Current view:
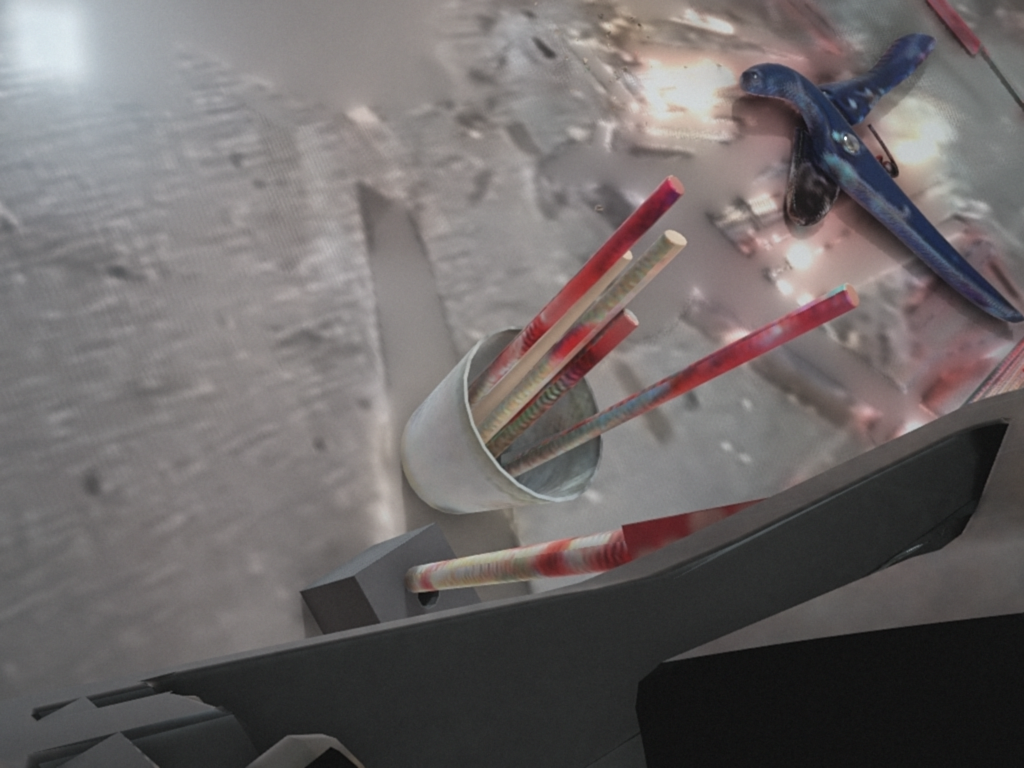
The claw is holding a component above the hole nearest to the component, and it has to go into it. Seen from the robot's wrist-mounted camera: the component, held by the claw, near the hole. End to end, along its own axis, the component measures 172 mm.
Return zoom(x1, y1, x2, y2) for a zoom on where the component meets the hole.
zoom(370, 530, 480, 640)
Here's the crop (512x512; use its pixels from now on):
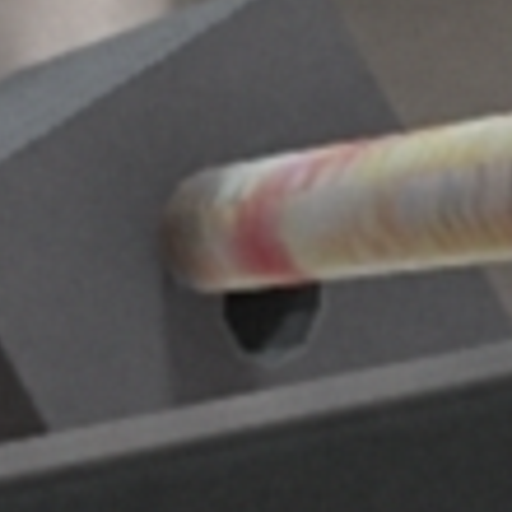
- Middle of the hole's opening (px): (271, 290)
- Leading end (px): (199, 231)
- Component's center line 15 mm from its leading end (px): (318, 214)
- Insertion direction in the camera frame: [-0.49, 0.29, 0.82]
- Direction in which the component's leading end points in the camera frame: [-0.46, 0.26, 0.85]

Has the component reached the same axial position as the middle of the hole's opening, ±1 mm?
Yes
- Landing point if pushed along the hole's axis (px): (194, 232)
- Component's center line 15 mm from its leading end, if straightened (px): (329, 200)

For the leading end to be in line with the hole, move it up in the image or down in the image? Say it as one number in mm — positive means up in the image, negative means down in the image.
-3.4

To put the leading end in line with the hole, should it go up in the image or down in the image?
Down

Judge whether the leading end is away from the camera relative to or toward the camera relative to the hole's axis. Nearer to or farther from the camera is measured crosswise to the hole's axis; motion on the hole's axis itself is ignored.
Toward

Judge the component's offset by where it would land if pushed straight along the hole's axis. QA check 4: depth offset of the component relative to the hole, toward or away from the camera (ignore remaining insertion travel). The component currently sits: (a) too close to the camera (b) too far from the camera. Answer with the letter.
a

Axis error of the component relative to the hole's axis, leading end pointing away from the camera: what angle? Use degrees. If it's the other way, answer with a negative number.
2

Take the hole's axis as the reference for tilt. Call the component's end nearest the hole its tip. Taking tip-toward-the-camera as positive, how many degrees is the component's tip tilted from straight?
-2 degrees

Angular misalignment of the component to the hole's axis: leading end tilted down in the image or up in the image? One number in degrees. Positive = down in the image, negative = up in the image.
-2

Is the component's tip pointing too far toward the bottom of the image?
No
